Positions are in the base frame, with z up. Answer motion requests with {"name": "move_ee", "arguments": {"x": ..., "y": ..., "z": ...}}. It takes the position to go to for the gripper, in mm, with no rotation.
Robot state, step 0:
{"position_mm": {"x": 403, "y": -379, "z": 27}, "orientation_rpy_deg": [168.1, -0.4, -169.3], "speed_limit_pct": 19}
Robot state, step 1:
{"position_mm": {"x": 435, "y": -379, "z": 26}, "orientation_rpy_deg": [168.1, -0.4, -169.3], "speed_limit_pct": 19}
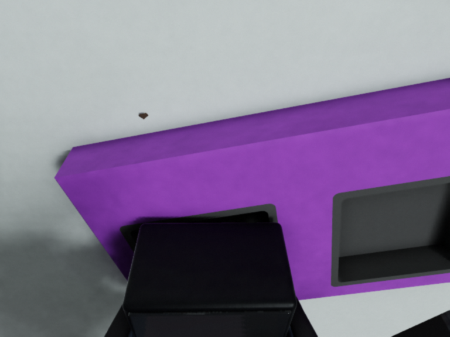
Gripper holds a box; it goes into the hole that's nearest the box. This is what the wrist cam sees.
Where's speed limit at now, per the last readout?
19%
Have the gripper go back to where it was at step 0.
{"name": "move_ee", "arguments": {"x": 403, "y": -379, "z": 27}}
